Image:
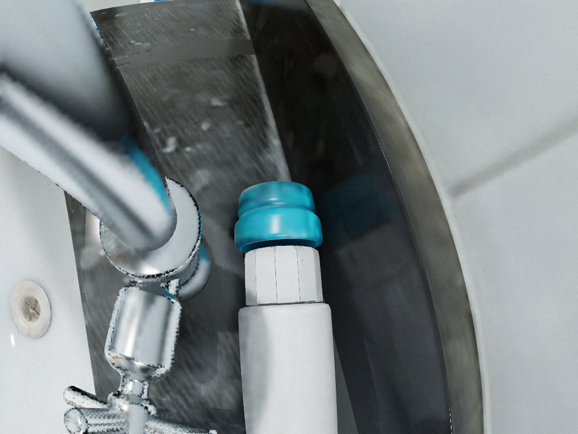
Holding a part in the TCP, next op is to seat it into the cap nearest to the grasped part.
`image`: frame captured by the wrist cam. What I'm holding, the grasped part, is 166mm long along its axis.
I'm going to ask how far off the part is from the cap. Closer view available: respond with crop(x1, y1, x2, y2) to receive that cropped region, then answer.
crop(110, 150, 380, 420)
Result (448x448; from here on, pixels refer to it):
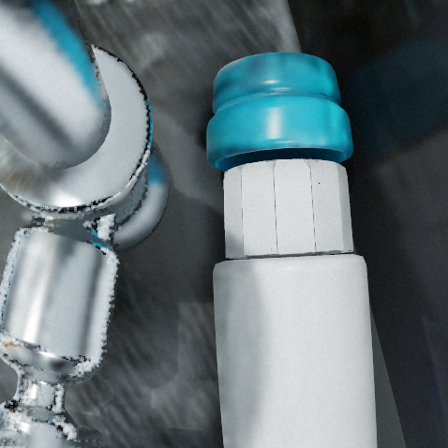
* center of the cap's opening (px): [280, 162]
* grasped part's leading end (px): [284, 173]
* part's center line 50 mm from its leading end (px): [294, 358]
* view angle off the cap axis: 79.0°
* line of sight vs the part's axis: 77.6°
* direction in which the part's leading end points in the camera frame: [-0.06, -0.94, 0.35]
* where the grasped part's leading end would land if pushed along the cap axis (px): [283, 164]

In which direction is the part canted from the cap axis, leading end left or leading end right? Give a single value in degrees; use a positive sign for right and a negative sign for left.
1.3

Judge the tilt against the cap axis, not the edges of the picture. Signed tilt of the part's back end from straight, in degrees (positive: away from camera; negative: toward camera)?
-2.9°

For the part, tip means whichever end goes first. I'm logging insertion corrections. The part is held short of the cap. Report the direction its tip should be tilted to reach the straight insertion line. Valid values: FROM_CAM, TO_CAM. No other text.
TO_CAM

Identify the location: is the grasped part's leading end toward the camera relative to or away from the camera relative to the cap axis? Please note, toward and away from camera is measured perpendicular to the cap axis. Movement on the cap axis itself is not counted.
away

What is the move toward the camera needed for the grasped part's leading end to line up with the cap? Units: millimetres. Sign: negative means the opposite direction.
2.6
